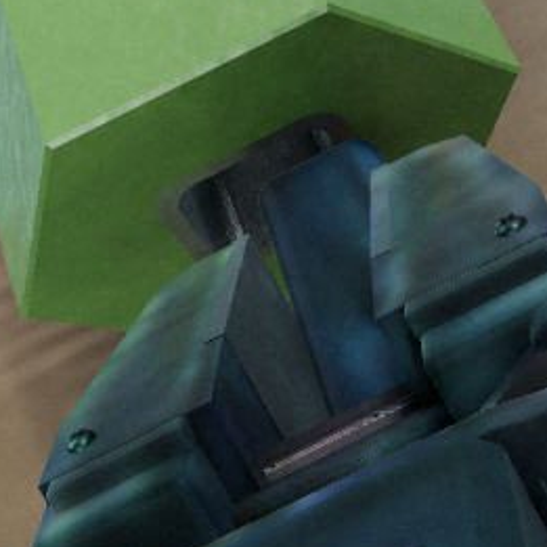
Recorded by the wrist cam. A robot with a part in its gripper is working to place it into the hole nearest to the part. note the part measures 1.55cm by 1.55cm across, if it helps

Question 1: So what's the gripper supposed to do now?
Swing the part's tail end 3° to the right and 6° away from the viewer, pivoting on its leading end. Roll it 3° clockwise, as seen from its tail end. Shift the part 6.9 mm to the left and 2.8 mm away from the viewer. Then guide it straight in.
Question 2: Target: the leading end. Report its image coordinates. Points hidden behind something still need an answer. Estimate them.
(328, 183)
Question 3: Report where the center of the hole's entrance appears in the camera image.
(270, 196)
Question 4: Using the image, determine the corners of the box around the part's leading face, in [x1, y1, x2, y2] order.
[248, 122, 405, 240]
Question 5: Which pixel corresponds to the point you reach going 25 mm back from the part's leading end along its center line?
(395, 360)
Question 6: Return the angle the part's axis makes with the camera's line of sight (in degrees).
53°
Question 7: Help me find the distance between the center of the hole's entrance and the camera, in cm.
20.0 cm
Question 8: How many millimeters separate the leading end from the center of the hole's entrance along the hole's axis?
3.2 mm
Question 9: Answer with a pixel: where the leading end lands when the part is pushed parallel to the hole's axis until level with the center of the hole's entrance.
(318, 162)
